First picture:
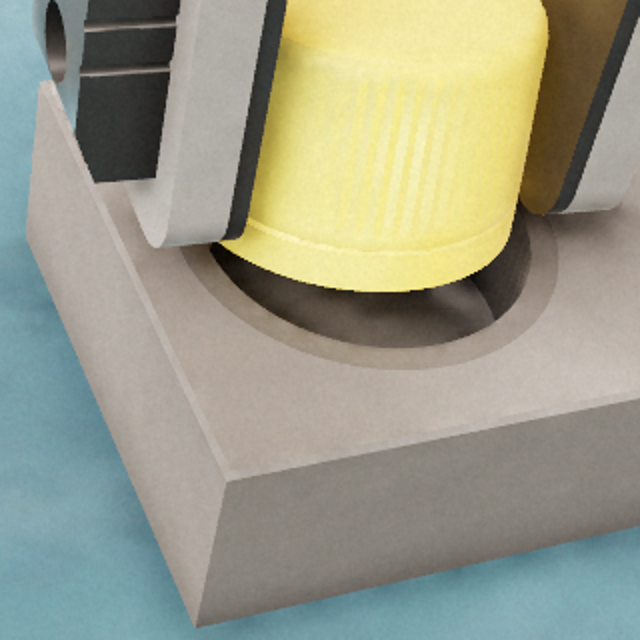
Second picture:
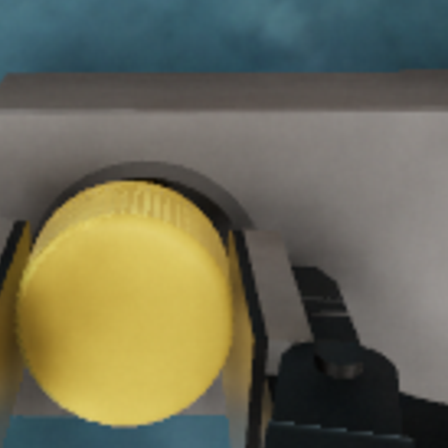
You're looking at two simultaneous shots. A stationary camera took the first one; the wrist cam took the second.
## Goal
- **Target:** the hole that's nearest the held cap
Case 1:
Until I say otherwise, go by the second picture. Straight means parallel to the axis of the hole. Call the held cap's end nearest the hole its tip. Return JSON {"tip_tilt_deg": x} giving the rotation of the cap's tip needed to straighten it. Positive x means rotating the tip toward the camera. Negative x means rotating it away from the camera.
{"tip_tilt_deg": 10}
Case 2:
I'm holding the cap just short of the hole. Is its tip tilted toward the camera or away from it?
Away from the camera.
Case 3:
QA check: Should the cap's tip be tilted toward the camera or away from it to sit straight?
The tip should be tilted 10° toward the camera.
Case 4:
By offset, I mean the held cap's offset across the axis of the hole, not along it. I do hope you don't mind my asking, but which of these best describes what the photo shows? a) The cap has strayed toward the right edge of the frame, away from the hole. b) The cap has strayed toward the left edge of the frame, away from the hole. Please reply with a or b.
b
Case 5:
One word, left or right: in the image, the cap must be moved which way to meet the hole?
right
